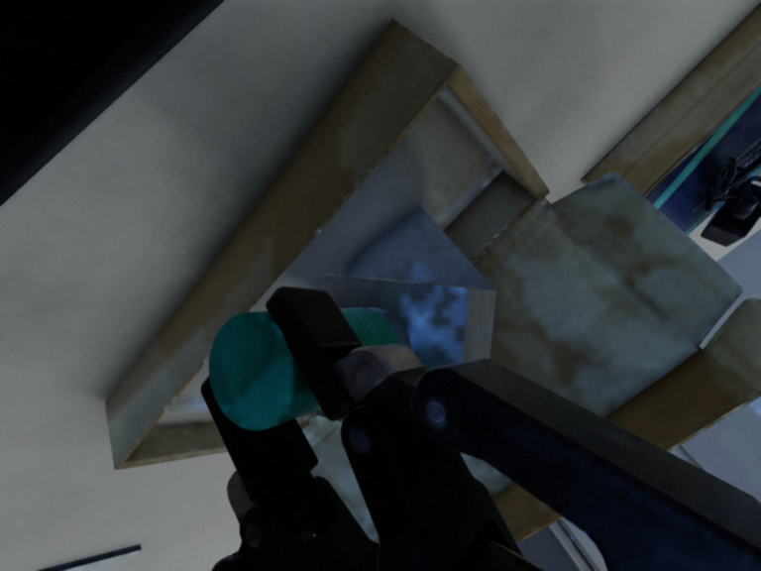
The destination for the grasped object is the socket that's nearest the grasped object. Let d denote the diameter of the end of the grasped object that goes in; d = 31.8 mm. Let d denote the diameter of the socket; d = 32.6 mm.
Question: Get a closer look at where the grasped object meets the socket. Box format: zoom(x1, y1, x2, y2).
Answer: zoom(230, 200, 470, 440)
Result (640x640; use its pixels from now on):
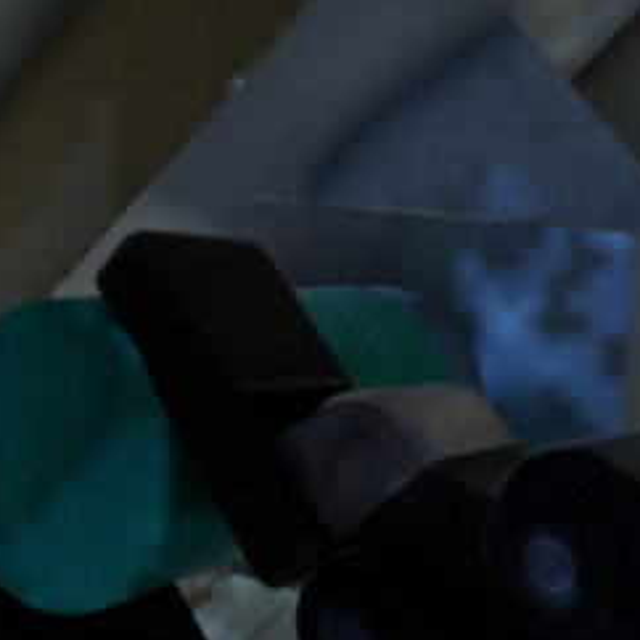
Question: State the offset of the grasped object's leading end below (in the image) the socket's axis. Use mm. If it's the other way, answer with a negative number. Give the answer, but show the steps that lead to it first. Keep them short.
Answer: Leading end at x=356, y=393, socket at x=383, y=392
Gap along the axis ≈ 8.1 mm
Pushed straight in, it lands at x=380, y=388
Its miss has a component of 4.7 px toward the top of the picture
Scale that way ≈ 6.63 px/mm
Offset = 4.7 / 6.63 = 0.7 mm
Answer: -0.7
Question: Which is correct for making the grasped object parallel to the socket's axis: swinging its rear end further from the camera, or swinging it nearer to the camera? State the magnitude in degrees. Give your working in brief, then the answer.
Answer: Leading end at x=356, y=393
50 mm back along its center line: x=116, y=444
If it were straight, that would be at x=138, y=439
The difference has a component of 22.8 px further from the camera
At about 7.6 px/mm, that's 22.8 / 7.6 = 3.0 mm
Its rear end leans asin(3.0 / 50) = 3° that way, so its leading end points nearer to the camera
Answer: 3° nearer
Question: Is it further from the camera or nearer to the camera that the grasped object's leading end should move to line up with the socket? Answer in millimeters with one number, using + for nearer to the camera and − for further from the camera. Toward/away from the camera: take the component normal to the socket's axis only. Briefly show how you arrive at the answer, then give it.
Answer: Leading end at x=356, y=393, socket at x=383, y=392
Gap along the axis ≈ 8.1 mm
Pushed straight in, it lands at x=380, y=388
Its miss has a component of 2.2 px further from the camera
Scale that way ≈ 5.88 px/mm
Offset = 2.2 / 5.88 = 0.4 mm
Answer: 0.4
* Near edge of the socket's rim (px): x=481, y=371
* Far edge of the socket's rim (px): x=292, y=411
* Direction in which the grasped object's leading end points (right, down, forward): [0.47, 0.02, 0.88]
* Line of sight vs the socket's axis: 26°
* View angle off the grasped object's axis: 31°
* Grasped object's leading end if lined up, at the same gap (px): x=359, y=397
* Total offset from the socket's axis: 0.8 mm
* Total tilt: 3°
